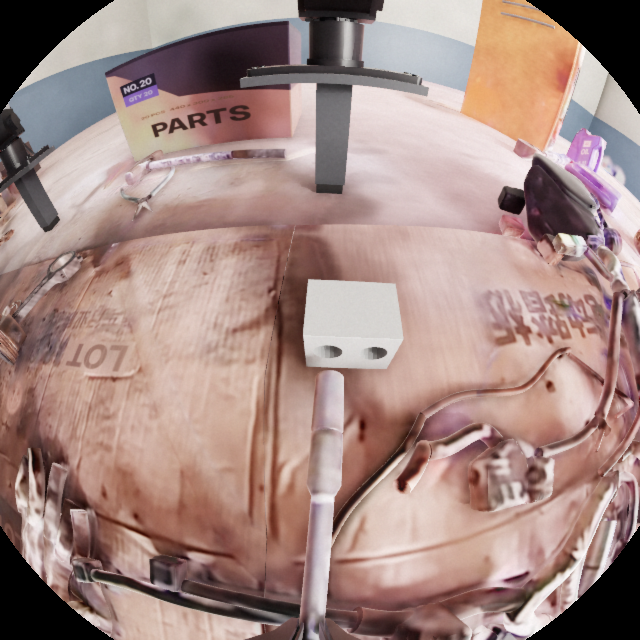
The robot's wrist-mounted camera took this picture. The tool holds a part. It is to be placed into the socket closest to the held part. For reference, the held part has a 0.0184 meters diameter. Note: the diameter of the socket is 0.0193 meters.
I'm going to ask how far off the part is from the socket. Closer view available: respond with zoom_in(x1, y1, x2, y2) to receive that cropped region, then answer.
zoom_in(220, 290, 390, 460)
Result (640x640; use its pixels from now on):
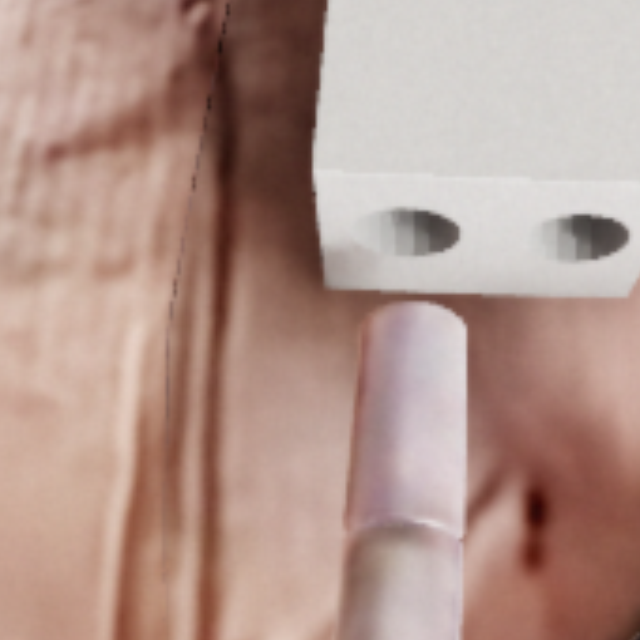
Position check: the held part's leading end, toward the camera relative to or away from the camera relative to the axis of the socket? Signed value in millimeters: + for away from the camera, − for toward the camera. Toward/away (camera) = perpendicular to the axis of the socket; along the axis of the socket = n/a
4.5
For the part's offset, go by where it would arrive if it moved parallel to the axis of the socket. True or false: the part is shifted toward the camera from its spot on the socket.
False
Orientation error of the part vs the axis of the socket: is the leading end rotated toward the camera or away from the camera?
away
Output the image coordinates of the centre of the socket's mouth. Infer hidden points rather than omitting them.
[405, 233]
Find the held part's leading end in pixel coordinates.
[413, 328]
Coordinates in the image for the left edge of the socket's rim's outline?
[350, 231]
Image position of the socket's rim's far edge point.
[405, 256]
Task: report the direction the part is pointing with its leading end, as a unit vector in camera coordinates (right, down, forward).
[0.06, -0.71, 0.70]
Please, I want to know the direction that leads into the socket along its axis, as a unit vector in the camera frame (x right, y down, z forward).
[0.05, -0.84, 0.54]
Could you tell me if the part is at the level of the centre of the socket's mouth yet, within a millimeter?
no
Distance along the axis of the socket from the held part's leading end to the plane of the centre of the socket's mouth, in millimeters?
16.0 mm
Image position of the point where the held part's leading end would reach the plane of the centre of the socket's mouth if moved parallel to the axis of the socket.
[416, 245]
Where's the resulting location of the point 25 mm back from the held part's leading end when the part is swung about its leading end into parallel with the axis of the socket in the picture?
[408, 469]
